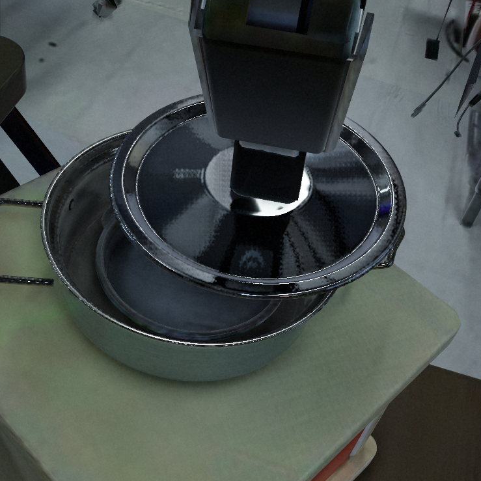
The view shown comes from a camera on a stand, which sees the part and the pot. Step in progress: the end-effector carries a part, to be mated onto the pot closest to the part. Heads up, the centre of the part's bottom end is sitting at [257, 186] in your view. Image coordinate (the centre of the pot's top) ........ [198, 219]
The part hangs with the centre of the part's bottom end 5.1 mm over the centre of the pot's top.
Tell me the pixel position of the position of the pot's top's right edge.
[349, 250]
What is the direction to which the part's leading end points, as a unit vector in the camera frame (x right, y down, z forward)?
[-0.06, 0.67, 0.74]
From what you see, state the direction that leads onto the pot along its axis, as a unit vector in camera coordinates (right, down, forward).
[-0.14, 0.68, 0.72]
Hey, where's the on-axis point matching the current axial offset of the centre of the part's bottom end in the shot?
[200, 208]
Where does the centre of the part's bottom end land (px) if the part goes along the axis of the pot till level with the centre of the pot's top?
[254, 197]
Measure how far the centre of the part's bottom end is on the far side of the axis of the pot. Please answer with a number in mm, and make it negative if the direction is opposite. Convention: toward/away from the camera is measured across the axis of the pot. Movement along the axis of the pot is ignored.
+16
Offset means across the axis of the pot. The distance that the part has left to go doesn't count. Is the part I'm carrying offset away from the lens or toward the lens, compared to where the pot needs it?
It's offset away from the lens.
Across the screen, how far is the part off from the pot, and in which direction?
17 mm to the right
